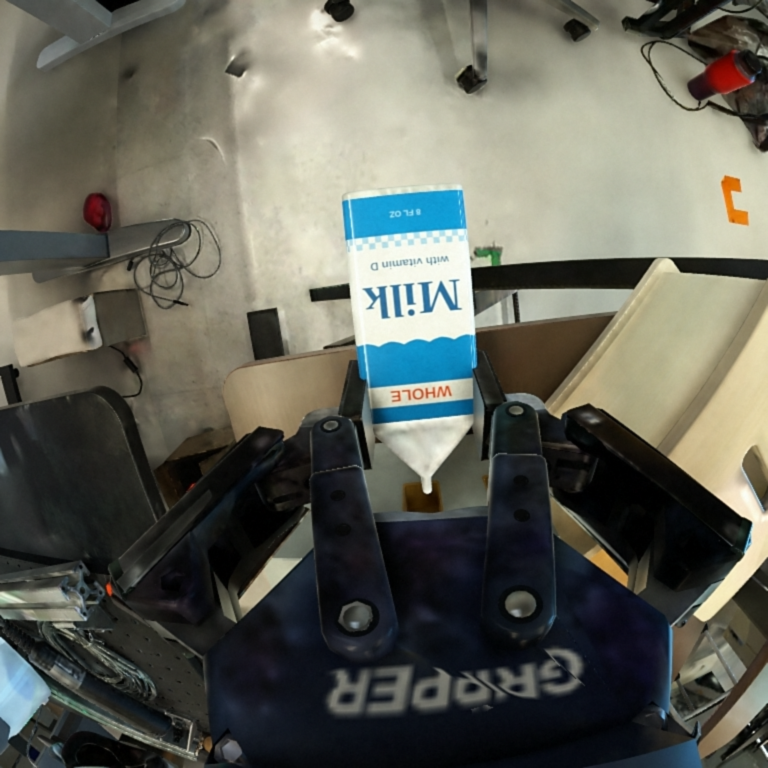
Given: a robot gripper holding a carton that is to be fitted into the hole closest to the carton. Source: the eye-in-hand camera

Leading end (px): [423, 471]
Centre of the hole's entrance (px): [422, 507]
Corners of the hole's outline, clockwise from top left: [404, 485], [437, 482], [444, 533], [404, 536]
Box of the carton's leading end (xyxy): [417, 452, 432, 495]
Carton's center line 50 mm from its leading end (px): [413, 349]
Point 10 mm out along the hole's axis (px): [420, 487]
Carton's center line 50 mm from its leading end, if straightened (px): [412, 350]
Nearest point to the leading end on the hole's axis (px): [419, 469]
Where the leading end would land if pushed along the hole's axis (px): [427, 509]
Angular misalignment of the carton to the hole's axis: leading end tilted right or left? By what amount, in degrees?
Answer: Left, 0.6°
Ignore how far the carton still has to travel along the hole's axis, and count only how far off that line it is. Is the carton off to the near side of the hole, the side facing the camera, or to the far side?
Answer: near
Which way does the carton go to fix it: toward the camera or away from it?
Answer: Away from the camera, 2.1 mm.
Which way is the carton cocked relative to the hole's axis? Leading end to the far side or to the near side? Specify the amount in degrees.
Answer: Near side, 1.0°
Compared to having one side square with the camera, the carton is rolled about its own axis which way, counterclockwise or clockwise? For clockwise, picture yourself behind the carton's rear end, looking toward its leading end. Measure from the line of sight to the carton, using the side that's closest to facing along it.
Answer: Counterclockwise
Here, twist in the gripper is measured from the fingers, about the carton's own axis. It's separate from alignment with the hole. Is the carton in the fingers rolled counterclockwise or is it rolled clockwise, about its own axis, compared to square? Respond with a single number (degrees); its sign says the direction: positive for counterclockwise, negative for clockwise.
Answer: 2.3
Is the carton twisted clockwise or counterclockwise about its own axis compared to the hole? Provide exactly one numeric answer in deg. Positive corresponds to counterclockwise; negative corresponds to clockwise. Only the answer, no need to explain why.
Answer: 1.9
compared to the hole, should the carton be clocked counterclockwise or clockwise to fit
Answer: clockwise
